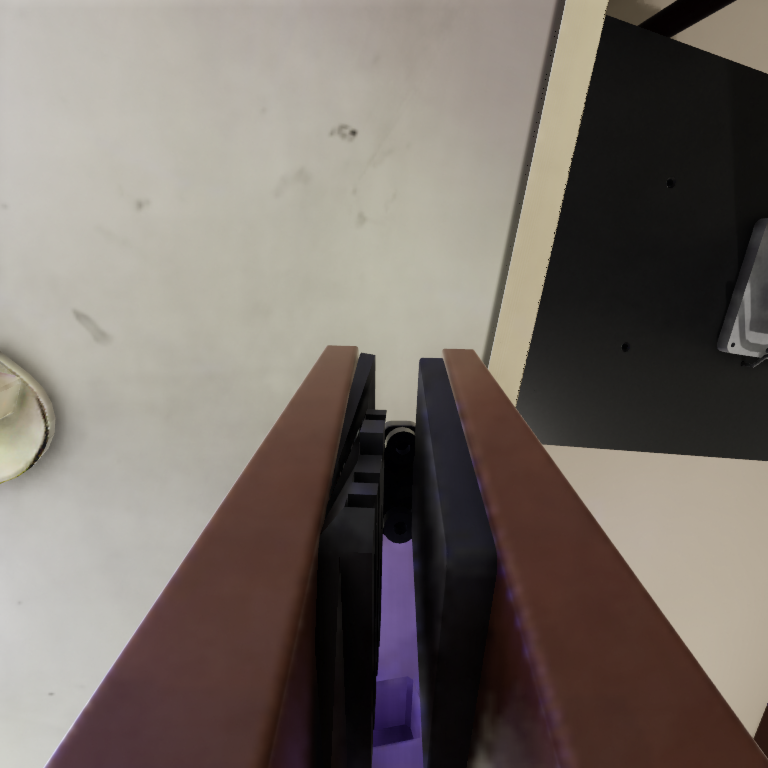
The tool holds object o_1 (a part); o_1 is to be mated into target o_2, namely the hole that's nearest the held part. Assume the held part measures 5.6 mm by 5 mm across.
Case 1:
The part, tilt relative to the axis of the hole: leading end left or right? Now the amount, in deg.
0°
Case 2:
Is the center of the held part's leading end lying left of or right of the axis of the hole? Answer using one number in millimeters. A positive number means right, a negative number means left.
0.6
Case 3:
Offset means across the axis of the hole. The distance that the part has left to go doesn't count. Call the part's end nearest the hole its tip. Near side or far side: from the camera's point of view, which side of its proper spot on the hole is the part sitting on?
Far side
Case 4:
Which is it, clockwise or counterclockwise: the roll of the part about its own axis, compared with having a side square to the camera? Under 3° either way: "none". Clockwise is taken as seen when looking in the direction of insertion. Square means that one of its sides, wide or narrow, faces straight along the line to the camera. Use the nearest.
Counterclockwise
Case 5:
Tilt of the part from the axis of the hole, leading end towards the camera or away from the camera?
Towards
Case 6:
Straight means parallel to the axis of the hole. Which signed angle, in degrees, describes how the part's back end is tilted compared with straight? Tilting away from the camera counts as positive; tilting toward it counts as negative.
+3°
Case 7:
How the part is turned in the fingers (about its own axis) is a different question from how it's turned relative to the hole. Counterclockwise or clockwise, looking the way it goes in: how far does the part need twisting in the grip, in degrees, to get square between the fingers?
clockwise, 5 degrees
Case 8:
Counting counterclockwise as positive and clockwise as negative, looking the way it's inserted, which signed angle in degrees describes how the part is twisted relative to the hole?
-9°
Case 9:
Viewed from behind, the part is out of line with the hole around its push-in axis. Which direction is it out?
Clockwise
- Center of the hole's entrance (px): (386, 709)
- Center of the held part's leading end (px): (397, 535)
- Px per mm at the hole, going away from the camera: 5.9
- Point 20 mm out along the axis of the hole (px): (391, 600)
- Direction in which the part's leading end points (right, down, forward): [-0.03, 0.98, 0.20]
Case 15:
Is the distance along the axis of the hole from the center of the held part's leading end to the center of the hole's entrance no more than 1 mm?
No
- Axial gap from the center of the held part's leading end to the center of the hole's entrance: 28.5 mm
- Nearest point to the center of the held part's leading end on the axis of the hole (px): (393, 549)
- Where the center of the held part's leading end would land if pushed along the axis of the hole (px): (391, 690)
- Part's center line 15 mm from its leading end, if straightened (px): (402, 441)
